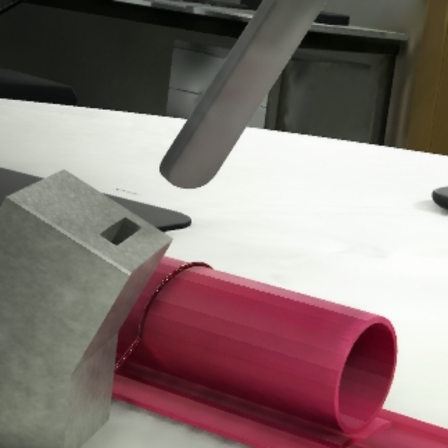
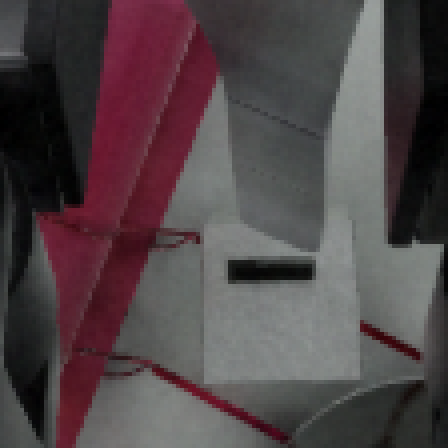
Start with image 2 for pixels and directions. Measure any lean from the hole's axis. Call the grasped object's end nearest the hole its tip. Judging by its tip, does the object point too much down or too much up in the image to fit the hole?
down
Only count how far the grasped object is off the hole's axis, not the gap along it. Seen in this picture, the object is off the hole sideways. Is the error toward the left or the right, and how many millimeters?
Toward the right, 2.0 mm
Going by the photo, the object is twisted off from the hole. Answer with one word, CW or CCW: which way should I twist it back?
CCW
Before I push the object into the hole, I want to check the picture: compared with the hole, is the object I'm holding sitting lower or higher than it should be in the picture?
higher
